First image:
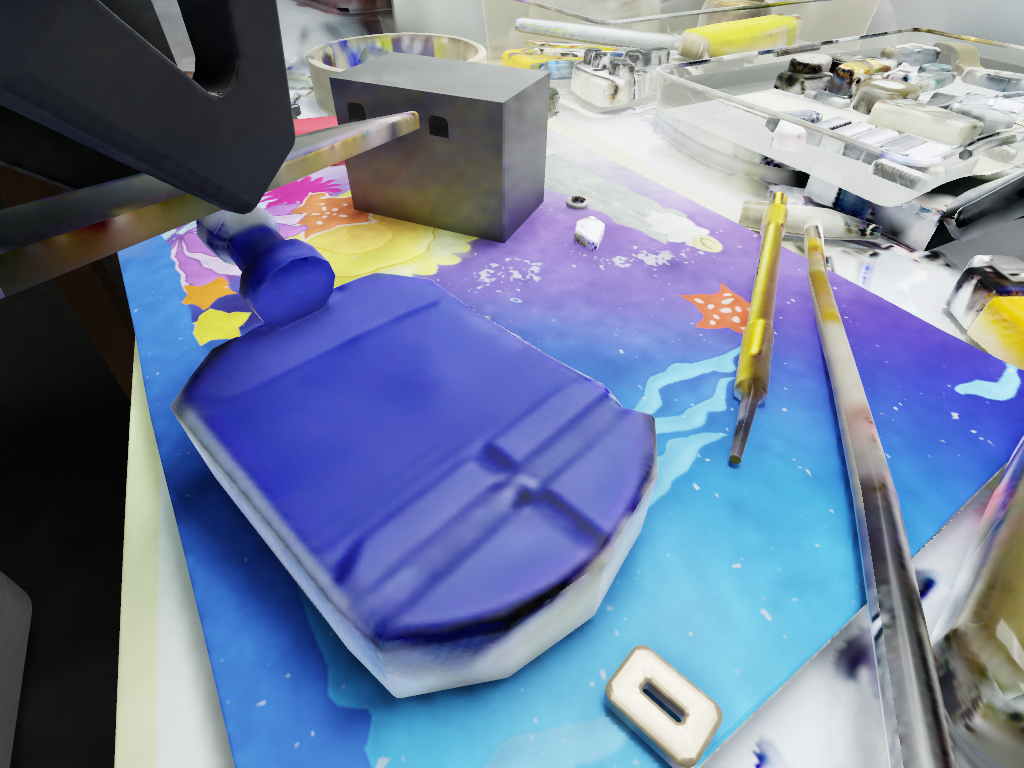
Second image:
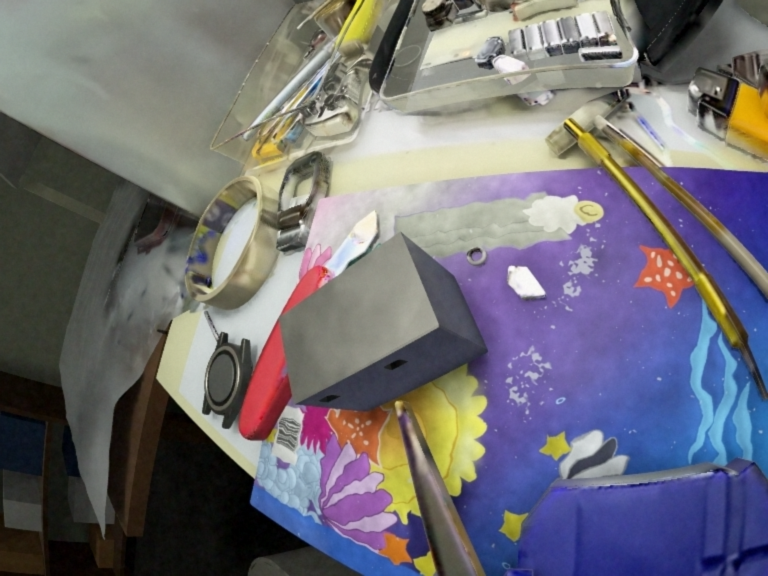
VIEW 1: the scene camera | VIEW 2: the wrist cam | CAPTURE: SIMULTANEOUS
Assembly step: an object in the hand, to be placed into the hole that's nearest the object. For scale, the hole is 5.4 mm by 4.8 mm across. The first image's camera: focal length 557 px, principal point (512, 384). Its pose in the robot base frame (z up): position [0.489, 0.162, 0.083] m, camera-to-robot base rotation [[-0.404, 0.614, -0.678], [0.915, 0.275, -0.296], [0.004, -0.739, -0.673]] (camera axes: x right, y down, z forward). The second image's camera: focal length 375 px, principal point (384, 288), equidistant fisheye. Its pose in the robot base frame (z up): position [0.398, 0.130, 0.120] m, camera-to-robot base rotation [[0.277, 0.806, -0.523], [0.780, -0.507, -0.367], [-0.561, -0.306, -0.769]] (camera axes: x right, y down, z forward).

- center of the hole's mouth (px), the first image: (438, 126)
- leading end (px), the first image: (415, 118)
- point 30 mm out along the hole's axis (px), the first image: (367, 169)
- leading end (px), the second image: (400, 401)
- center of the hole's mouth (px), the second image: (395, 364)
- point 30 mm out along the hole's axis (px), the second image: (431, 474)
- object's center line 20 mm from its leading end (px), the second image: (427, 477)
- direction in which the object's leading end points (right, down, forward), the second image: [-0.27, -0.69, 0.67]
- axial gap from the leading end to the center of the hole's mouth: 11 mm
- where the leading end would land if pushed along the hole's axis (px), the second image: (387, 360)
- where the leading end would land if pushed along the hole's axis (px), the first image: (439, 105)

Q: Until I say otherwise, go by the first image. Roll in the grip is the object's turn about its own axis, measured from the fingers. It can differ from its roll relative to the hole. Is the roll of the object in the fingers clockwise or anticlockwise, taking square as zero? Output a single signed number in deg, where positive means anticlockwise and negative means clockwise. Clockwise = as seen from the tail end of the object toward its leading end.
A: +3.4

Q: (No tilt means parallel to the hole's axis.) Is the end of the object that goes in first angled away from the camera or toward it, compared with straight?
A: away

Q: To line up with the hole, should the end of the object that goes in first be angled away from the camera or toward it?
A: toward

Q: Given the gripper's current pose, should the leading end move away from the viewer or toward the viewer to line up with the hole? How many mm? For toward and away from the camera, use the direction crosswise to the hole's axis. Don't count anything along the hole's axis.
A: away, 3 mm

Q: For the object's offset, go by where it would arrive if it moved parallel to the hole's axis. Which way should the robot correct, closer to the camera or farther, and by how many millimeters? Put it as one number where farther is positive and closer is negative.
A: +3 mm

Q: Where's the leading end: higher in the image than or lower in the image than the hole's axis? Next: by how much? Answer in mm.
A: higher, 4 mm

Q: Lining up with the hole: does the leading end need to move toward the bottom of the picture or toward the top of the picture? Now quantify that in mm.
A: down, 4 mm

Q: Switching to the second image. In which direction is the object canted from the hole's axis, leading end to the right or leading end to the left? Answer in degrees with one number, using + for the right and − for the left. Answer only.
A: -1.1
